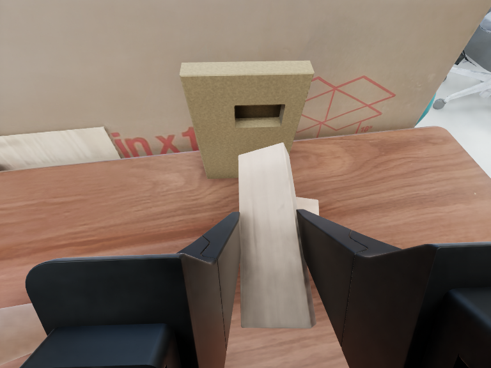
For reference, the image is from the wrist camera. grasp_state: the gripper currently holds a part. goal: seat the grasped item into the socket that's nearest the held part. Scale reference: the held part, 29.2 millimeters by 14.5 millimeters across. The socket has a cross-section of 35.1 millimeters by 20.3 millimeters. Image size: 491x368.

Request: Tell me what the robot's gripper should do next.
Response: Turn the part 24.5° clockwise, as seen from its rear end. Then guide it straight in.
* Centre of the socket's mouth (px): (259, 116)
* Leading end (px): (263, 155)
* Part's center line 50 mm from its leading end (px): (270, 233)
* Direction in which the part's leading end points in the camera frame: [-0.03, -0.87, 0.49]
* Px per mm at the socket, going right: 1.4
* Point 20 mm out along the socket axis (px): (261, 137)
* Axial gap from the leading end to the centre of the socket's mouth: 35.1 mm
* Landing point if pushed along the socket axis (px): (258, 116)
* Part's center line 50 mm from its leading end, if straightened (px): (273, 232)
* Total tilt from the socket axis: 2.2°
